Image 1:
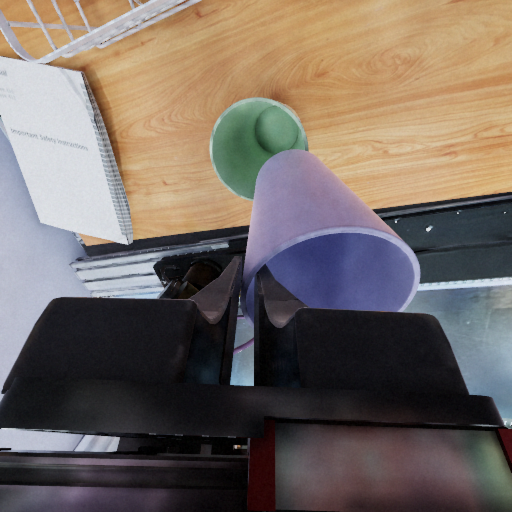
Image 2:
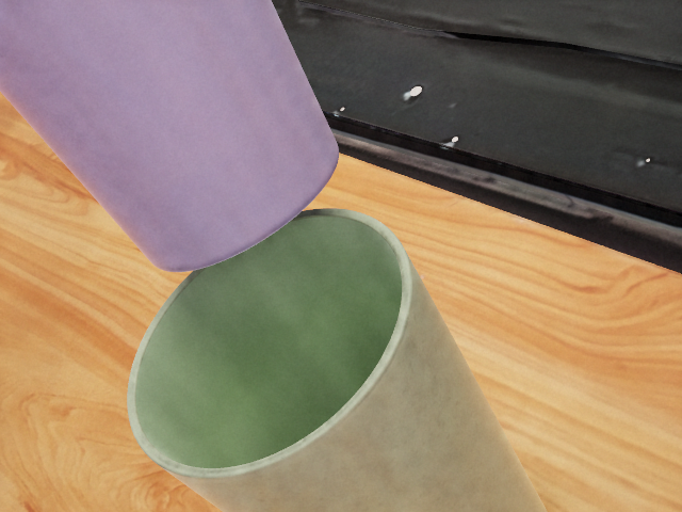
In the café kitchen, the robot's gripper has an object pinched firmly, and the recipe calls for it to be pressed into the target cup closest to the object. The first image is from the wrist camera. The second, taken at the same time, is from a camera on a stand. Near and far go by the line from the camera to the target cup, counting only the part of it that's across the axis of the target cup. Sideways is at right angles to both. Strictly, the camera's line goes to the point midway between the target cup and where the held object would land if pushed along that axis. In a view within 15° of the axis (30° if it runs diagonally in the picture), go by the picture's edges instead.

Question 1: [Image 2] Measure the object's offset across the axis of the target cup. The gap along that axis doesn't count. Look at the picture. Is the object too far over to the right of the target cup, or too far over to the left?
right
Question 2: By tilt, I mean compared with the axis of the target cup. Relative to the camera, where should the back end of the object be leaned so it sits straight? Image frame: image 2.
Toward the camera
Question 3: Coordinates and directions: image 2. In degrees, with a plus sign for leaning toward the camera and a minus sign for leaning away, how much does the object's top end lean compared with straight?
-14°
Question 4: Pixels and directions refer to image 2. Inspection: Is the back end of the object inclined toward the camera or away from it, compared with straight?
The back end is inclined 14° away from the camera.
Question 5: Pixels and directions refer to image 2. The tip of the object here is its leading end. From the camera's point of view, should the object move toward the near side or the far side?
Toward the near side.
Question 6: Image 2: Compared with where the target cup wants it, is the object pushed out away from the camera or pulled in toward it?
Pushed out
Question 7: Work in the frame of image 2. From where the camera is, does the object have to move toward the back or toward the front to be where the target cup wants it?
front
